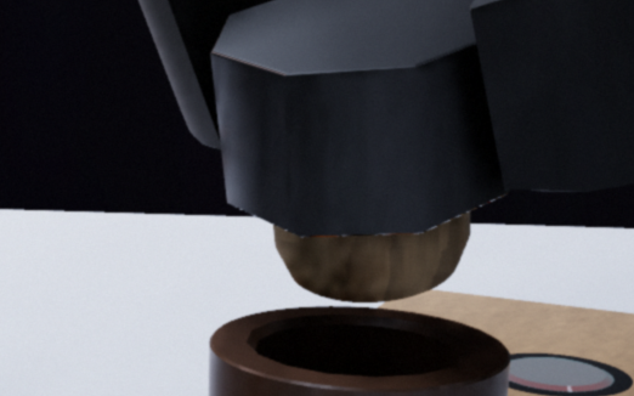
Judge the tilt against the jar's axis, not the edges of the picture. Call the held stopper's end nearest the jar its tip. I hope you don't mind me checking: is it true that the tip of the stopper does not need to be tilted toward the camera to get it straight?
No

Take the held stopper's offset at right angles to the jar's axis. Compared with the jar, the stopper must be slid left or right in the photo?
Left

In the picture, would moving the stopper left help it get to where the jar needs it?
Yes

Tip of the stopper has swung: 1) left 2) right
2

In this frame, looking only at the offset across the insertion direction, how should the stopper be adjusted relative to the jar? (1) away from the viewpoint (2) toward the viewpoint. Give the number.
2

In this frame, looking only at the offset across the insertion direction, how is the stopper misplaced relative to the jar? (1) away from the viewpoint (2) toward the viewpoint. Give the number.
1

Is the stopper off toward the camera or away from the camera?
away from the camera
